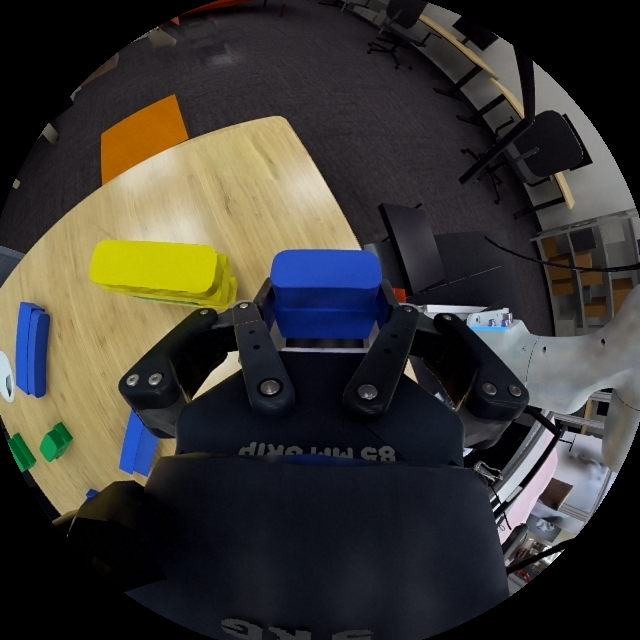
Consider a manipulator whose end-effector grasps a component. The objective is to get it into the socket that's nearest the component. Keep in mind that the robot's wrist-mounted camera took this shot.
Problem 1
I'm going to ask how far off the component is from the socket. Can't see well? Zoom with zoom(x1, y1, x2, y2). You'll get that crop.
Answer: zoom(260, 230, 420, 390)
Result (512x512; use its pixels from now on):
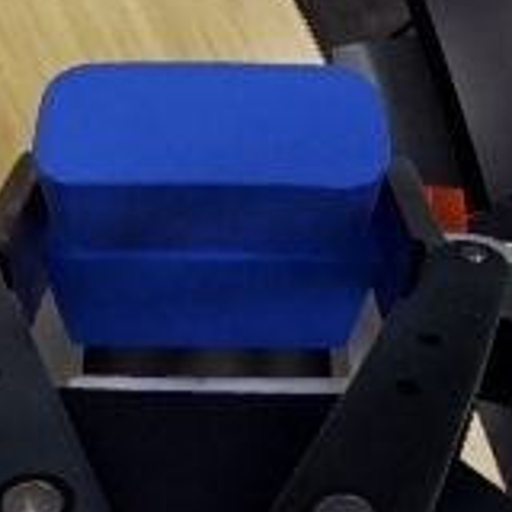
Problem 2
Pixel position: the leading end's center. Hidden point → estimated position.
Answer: (209, 286)
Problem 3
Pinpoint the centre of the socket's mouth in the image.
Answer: (208, 312)
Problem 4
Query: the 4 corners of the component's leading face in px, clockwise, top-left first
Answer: (82, 229), (338, 232), (348, 348), (69, 344)
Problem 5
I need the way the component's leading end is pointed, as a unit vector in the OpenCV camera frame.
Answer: [0.02, 0.48, 0.88]
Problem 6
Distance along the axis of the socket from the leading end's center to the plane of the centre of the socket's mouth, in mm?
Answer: 6.2 mm
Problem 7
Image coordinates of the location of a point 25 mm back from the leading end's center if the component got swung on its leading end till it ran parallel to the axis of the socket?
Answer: (211, 221)
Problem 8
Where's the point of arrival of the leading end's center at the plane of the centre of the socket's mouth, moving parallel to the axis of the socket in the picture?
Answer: (209, 299)
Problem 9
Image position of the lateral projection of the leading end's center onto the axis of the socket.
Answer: (209, 299)
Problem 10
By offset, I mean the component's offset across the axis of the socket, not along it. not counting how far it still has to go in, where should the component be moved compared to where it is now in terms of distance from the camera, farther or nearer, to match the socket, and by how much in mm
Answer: nearer, 3.6 mm
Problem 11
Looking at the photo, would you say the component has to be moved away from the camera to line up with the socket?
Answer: No
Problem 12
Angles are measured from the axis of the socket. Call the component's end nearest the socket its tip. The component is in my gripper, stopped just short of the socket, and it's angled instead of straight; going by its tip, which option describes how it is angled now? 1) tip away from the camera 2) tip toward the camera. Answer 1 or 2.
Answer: 1
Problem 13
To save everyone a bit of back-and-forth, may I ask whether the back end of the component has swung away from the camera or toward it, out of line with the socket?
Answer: Toward
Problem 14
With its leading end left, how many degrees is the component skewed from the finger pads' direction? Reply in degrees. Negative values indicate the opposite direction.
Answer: 0
